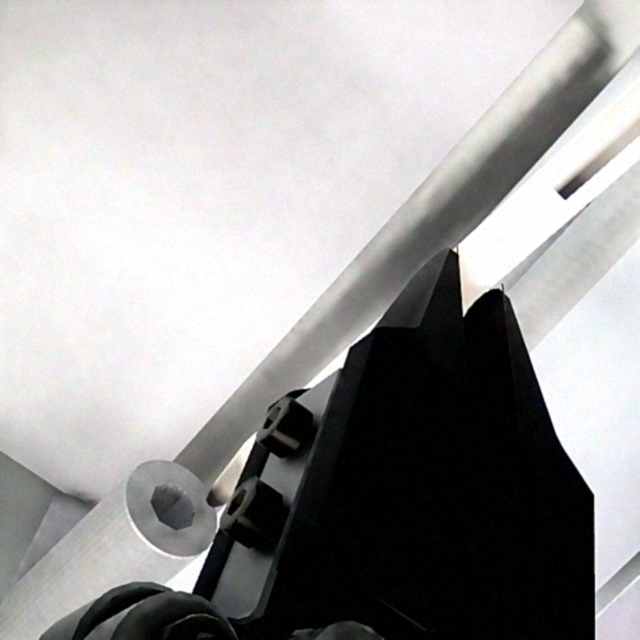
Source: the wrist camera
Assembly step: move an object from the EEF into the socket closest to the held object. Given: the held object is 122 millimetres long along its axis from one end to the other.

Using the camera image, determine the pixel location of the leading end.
[212, 501]
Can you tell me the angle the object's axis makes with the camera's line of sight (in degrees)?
48
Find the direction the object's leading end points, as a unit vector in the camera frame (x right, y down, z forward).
[-0.64, 0.63, 0.44]
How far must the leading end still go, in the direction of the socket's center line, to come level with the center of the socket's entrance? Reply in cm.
0.1 cm
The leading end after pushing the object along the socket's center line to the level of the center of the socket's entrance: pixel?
[207, 505]
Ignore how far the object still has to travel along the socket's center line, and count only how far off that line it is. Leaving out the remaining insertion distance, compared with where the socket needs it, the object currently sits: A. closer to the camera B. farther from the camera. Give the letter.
B
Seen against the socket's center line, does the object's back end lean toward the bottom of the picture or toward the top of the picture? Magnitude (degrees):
1° up
